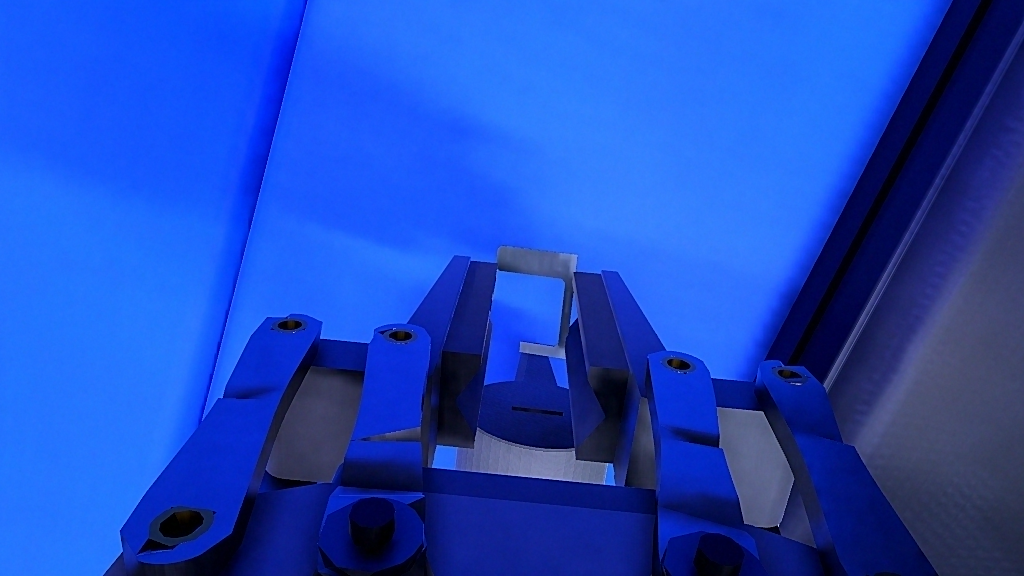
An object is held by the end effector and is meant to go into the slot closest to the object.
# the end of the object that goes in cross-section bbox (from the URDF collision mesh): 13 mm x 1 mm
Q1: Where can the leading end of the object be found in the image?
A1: [542, 354]
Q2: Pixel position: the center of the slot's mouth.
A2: [537, 411]
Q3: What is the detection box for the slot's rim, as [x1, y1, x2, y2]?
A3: [511, 406, 563, 416]
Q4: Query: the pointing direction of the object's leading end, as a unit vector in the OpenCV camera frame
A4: [-0.10, 0.98, 0.17]
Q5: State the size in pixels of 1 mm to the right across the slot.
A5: 3.6
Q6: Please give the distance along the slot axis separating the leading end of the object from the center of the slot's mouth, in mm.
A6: 14.8 mm
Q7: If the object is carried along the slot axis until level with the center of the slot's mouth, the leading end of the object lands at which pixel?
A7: [535, 403]
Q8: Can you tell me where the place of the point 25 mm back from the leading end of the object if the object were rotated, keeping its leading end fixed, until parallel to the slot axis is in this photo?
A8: [554, 267]
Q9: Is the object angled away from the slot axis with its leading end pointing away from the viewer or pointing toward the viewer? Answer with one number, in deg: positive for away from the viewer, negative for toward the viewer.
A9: -4
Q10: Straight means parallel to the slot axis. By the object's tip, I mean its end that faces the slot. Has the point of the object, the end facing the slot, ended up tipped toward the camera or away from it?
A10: Toward the camera
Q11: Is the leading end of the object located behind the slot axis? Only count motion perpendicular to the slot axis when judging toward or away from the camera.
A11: Yes
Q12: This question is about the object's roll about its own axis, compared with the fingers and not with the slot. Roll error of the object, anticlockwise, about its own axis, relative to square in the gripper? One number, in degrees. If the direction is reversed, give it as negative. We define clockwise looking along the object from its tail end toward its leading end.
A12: -11
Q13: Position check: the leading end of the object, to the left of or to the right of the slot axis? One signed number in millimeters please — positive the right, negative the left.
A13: -0.8
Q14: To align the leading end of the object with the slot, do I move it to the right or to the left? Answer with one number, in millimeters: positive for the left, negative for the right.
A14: -0.8
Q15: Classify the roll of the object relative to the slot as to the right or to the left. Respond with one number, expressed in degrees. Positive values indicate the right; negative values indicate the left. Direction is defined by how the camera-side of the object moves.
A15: -11
